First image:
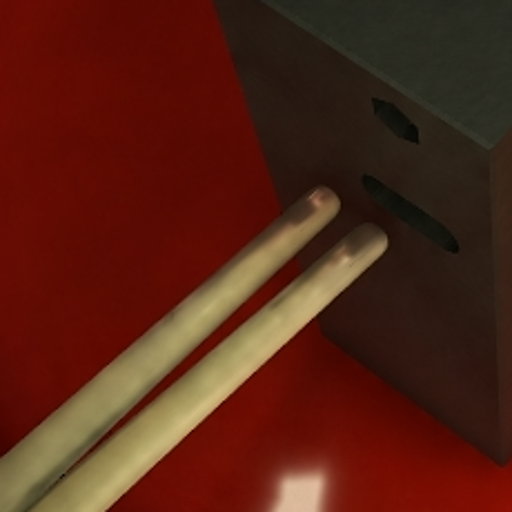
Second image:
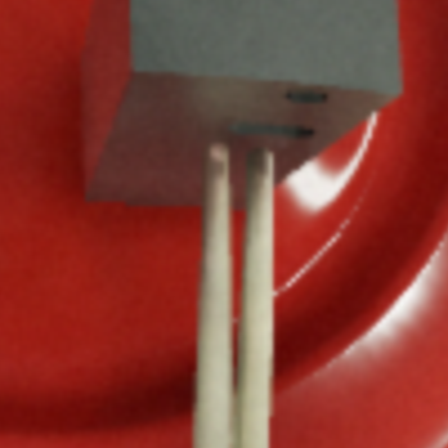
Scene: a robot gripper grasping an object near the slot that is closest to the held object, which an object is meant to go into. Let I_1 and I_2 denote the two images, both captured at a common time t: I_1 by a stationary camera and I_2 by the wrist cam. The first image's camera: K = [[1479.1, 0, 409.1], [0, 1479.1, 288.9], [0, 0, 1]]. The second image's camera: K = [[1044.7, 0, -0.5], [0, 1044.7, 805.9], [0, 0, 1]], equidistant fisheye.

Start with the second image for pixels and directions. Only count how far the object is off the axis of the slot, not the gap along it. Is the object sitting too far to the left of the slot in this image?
Yes
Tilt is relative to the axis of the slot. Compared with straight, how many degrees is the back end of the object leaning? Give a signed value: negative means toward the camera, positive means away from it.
-9°
